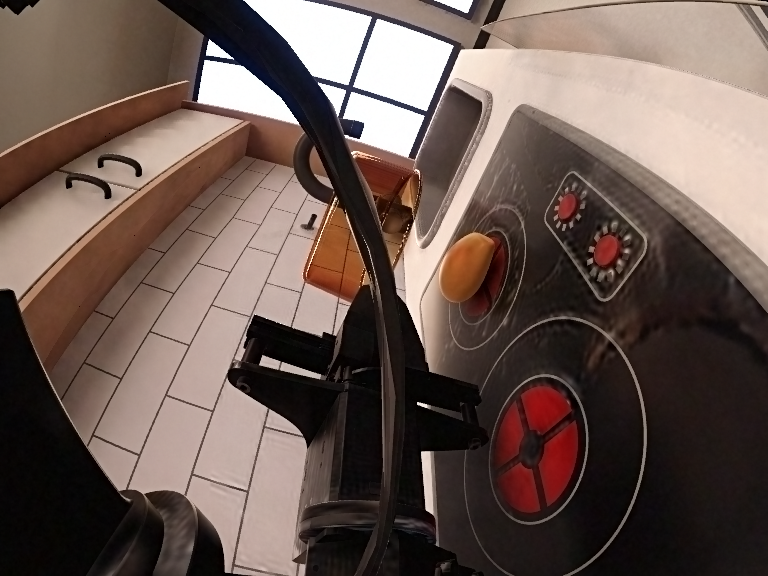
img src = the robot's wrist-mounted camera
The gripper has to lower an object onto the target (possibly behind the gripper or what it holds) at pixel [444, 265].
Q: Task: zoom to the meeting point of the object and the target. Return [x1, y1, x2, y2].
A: [250, 90, 500, 340]
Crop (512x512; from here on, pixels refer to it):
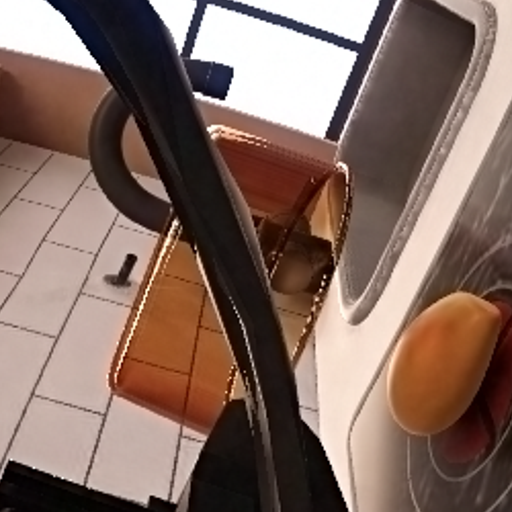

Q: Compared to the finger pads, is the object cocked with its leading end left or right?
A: right

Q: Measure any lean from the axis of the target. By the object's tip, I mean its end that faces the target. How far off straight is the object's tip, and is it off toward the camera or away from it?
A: 2°, away from the camera
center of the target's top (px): x=398, y=358
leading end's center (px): x=284, y=305
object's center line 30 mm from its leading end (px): x=182, y=265
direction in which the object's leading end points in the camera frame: [0.91, 0.34, 0.23]
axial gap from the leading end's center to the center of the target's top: 36.1 mm
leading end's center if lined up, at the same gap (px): x=279, y=322
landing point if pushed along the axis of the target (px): x=402, y=343
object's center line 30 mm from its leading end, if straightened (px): x=179, y=274
